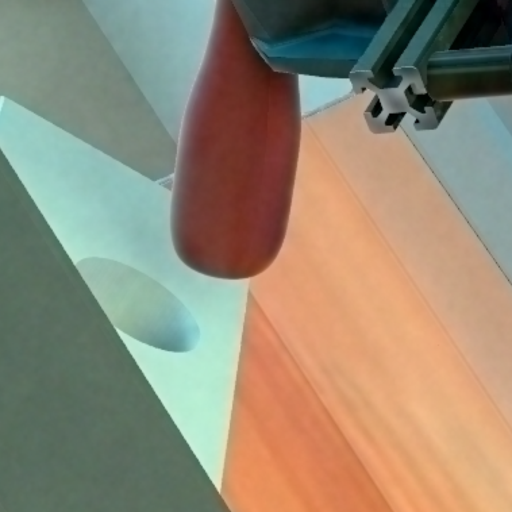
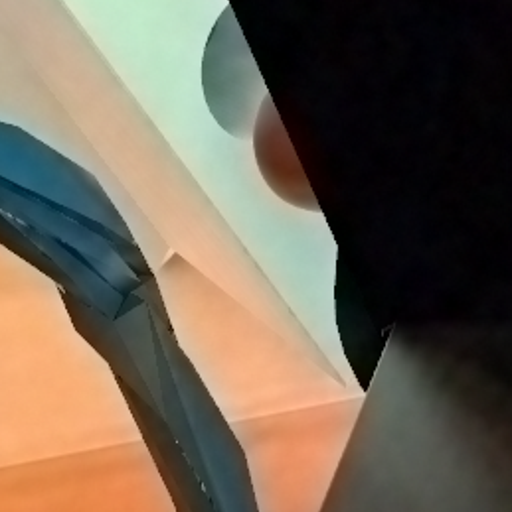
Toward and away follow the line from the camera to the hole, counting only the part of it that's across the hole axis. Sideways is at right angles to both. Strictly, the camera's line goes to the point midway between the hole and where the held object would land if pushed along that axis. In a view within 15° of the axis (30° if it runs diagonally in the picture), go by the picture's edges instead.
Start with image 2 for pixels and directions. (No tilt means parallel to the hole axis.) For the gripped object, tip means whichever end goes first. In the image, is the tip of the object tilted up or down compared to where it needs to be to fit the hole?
down

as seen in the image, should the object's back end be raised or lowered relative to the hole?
it should be lowered.

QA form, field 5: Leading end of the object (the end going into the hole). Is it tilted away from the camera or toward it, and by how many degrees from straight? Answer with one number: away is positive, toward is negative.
-6°

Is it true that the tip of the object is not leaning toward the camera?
No

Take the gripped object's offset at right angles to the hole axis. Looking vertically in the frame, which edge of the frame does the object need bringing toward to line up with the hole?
The top edge

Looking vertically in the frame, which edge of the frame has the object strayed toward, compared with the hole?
The bottom edge

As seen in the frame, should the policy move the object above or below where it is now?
Above
